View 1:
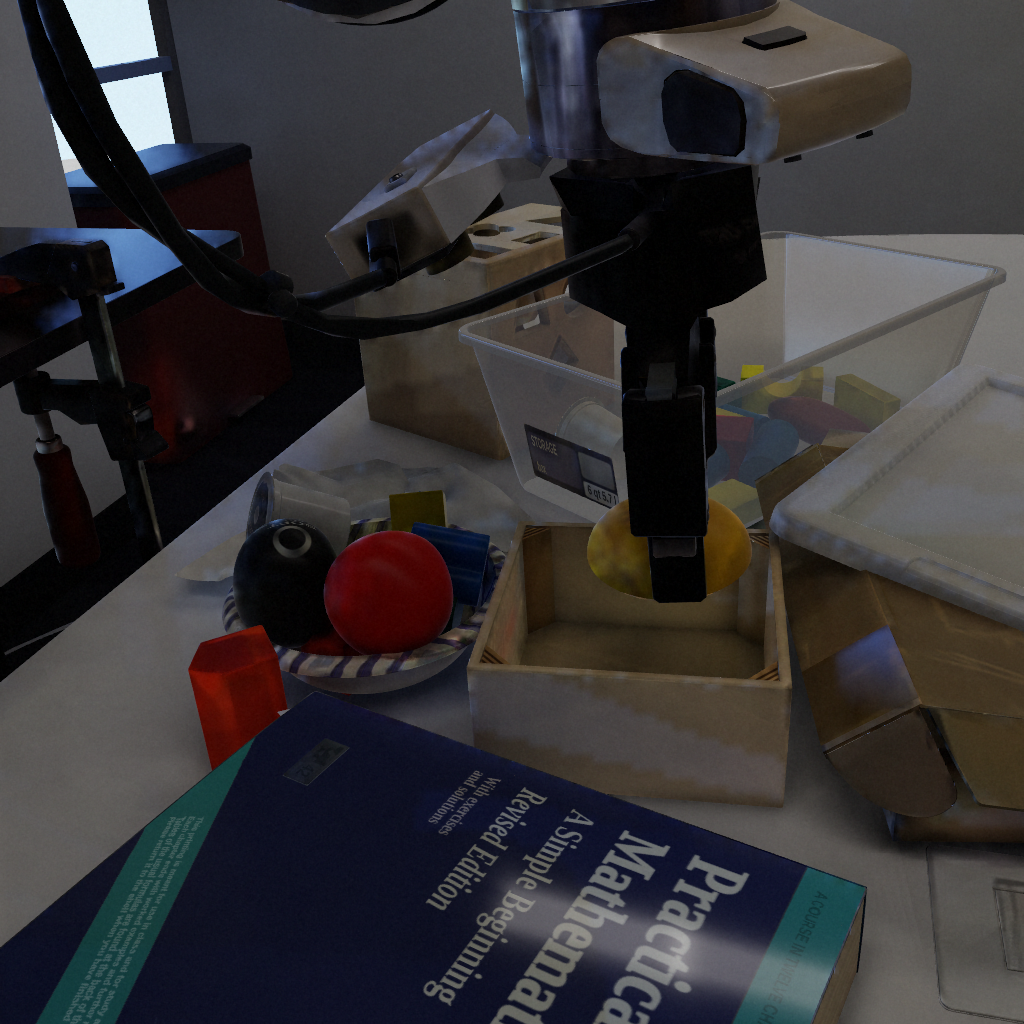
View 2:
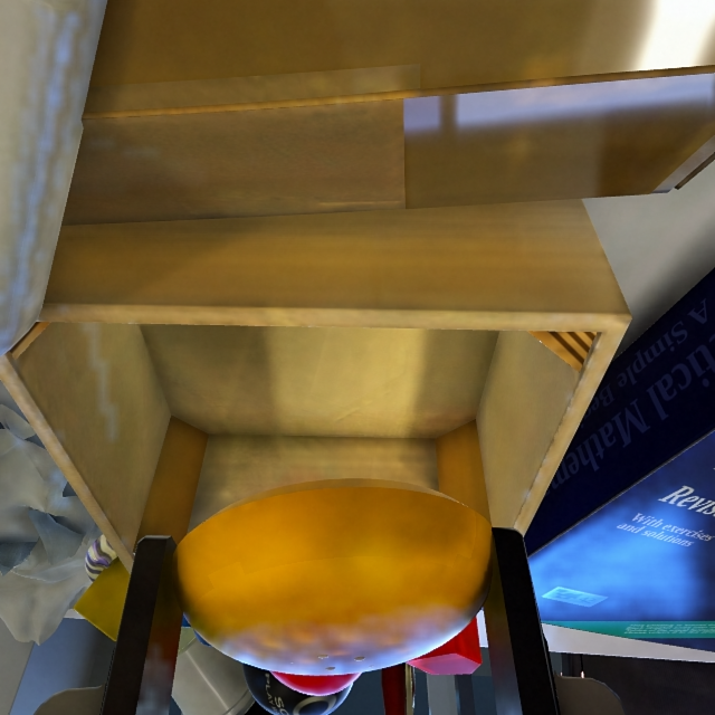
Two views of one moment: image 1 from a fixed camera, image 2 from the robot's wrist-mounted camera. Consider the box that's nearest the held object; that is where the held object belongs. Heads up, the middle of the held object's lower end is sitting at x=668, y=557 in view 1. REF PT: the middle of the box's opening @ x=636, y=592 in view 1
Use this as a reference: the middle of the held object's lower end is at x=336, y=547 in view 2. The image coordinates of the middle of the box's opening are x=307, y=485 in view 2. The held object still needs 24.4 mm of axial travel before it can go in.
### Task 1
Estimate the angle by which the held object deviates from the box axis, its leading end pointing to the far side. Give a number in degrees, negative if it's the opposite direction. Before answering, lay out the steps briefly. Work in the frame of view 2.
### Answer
If it were straight, the held object would be seen about 66° from end-on
It's seen about 67° from end-on
Its back end leans 67 - 66 = 1° to the far side, so its leading end points to the near side
Answer: -1

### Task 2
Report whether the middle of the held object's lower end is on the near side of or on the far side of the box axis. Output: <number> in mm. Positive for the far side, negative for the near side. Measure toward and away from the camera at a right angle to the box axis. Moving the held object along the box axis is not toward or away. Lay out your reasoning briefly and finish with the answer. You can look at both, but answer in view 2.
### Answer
View 2: leading end at x=336, y=547, box at x=307, y=485
View 1: leading end at x=668, y=557, box at x=636, y=592
Let g be the gap along the axis, d the offset away from view 2's camera, and s the offset to the right in view 2
s ≈ 8.2 mm
In view 2 it looks 13.3 mm out along the axis: 0.87 g + 0.5 d - 0.01 s = 13.3
In view 1 it looks 14.2 mm across the axis (right is positive): -0.99 d - 0.14 s = 14.2
Solving: g = 24.3 mm, d = -15.5 mm
Answer: -15.5
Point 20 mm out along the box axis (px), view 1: x=636, y=554
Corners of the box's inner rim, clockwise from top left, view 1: x=525, y=525, x=769, y=532, x=779, y=680, x=477, y=664
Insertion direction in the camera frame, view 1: [0.06, 0.89, 0.46]
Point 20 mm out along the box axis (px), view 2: x=301, y=556
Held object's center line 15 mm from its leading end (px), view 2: x=339, y=616
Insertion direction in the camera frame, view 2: [0.02, -0.74, 0.67]
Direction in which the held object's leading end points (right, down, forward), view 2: [-0.08, -0.76, 0.65]
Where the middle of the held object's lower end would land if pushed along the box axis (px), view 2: x=340, y=456
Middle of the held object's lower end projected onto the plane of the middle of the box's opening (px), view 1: x=668, y=605

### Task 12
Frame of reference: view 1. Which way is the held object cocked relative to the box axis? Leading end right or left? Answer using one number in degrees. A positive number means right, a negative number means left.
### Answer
2

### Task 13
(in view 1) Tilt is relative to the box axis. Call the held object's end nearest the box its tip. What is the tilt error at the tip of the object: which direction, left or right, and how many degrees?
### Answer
Right, 2°

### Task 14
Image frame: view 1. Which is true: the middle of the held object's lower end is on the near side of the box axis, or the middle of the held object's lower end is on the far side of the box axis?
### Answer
Near side

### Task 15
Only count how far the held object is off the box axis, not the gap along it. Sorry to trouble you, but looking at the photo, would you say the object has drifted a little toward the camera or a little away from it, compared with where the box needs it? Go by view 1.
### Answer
toward
